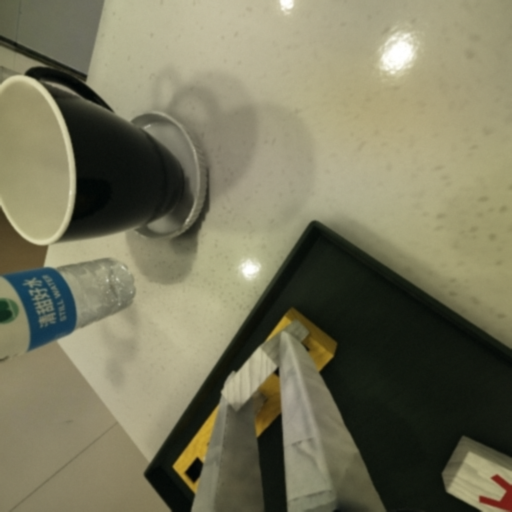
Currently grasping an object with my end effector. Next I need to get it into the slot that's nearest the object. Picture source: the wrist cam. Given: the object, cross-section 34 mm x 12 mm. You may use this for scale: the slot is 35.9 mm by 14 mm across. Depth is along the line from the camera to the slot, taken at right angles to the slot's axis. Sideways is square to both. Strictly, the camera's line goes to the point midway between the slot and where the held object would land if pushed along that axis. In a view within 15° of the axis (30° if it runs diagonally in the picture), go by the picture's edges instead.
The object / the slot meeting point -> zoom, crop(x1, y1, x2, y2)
crop(150, 230, 360, 440)
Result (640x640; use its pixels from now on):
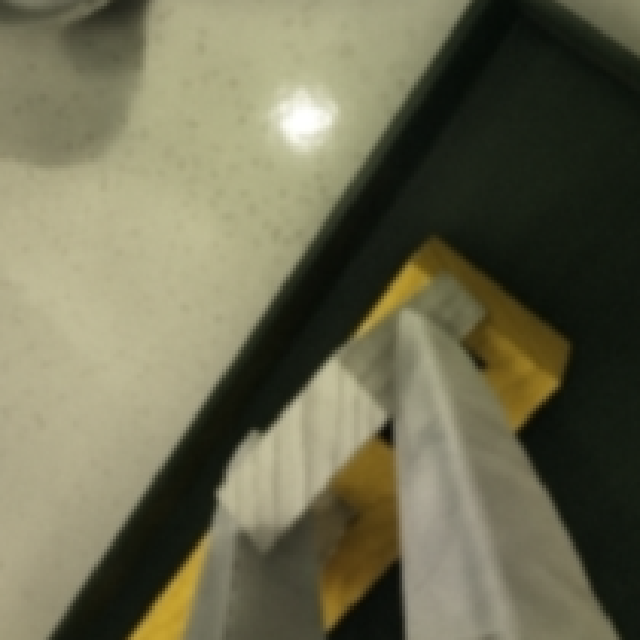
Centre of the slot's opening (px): (420, 395)
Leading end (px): (418, 342)
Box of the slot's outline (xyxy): [357, 322, 489, 464]
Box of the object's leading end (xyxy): [354, 268, 488, 414]
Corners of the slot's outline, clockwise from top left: (436, 322), (489, 366), (404, 464), (357, 421)
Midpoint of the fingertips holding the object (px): (348, 399)
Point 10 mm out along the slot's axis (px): (405, 420)
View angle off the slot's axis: 38°
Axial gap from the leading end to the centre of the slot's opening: 6.3 mm
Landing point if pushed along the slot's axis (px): (427, 329)
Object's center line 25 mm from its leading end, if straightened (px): (376, 406)

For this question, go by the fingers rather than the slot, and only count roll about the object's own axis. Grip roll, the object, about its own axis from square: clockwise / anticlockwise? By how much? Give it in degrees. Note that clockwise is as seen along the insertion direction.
12° anticlockwise

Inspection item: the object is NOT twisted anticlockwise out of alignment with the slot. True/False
True

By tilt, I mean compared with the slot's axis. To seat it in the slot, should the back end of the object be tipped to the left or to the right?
right

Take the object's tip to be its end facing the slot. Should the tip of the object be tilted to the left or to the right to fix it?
The tip should be tilted to the left.

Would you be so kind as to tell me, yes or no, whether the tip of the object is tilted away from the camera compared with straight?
Yes

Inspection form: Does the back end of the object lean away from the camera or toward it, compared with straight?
The back end leans 8° toward the camera.

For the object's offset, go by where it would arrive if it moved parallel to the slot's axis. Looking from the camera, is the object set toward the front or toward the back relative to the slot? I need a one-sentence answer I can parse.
It is set toward the front.
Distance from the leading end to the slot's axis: 17.1 mm
